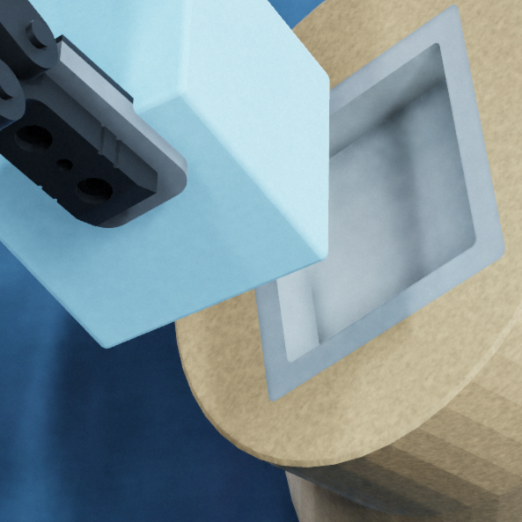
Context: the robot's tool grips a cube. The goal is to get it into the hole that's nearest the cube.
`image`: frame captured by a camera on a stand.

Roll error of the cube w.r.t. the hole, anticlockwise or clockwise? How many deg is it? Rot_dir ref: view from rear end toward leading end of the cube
Clockwise, 0.7 degrees

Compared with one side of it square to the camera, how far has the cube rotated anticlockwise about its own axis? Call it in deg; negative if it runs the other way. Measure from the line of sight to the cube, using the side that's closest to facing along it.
-29.5

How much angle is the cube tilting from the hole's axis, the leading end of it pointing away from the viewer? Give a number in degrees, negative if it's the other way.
0.4

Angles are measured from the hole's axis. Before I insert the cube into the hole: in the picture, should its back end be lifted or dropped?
Dropped

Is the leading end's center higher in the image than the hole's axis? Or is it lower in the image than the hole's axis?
Lower

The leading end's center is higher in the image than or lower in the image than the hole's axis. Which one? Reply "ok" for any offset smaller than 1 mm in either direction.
Lower

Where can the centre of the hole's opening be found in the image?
(363, 201)

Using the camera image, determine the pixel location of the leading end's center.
(219, 212)

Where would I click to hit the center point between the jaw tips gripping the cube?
(138, 83)

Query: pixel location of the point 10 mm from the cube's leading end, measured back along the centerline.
(191, 180)

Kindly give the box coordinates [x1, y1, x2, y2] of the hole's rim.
[260, 40, 477, 364]

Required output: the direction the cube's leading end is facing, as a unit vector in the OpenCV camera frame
[0.52, 0.64, 0.57]

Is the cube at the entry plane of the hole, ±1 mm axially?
No

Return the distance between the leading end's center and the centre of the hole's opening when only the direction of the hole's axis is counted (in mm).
33 mm

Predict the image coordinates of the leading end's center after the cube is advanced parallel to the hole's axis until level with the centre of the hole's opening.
(337, 272)

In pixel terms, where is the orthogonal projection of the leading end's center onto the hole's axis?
(247, 139)
